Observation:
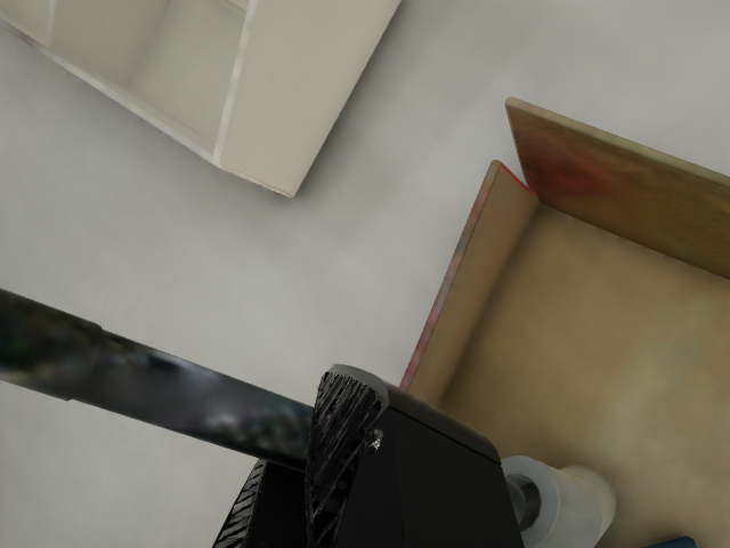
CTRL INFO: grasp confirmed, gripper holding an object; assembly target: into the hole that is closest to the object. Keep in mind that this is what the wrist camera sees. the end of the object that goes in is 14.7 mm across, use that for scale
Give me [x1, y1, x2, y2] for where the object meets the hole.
[440, 408, 580, 548]
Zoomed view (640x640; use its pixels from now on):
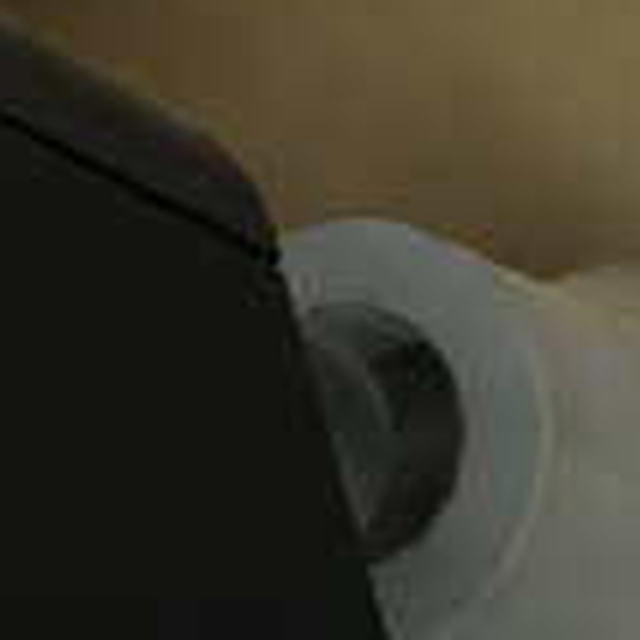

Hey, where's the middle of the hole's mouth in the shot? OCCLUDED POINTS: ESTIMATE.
[342, 433]

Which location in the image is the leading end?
[322, 462]

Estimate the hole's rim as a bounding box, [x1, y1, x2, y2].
[226, 303, 464, 568]

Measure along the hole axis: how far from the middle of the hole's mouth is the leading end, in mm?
2 mm

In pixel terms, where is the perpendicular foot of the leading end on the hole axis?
[329, 429]

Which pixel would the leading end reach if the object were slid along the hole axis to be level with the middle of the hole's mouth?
[336, 466]

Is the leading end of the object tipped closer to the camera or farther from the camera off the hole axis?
Closer

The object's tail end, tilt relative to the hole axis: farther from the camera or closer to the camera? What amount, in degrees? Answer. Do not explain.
Farther, 15°
